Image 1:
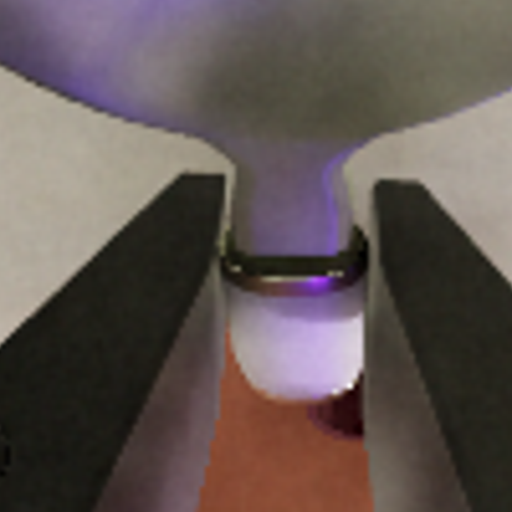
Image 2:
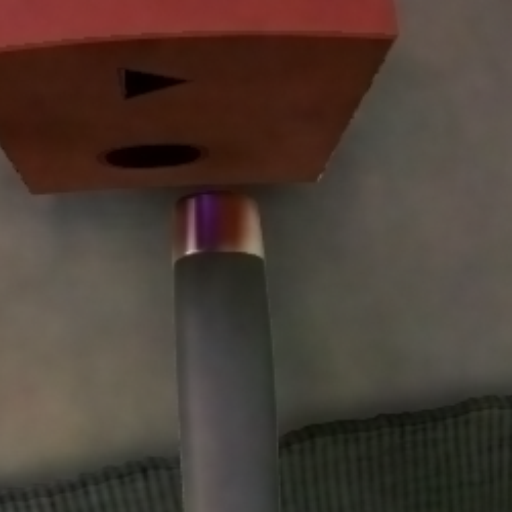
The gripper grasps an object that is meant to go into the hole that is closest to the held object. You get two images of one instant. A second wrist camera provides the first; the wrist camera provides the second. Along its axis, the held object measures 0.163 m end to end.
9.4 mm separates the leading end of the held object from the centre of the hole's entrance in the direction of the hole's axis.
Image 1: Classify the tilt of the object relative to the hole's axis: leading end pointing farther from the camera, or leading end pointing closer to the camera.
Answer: Farther
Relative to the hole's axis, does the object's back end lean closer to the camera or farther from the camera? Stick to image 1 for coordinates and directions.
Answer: Closer
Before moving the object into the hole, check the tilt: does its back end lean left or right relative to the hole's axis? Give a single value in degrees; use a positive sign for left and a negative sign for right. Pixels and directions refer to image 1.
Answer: -1
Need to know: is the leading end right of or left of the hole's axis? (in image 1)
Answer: Left
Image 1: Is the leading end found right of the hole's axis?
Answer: No
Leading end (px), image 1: (302, 371)
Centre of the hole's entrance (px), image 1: (372, 399)
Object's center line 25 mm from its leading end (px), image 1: (300, 342)
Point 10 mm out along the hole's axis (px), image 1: (375, 366)
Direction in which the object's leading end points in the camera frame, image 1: [0.08, 0.23, 0.97]
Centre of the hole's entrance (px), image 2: (153, 156)
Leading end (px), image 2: (214, 204)
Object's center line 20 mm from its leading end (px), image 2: (221, 308)
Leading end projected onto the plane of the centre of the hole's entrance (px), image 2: (211, 153)
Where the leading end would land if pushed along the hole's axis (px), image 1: (303, 402)
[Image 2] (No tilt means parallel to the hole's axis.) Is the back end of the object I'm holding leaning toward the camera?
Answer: Yes.
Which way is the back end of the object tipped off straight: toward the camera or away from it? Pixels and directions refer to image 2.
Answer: The back end is tipped toward the camera.
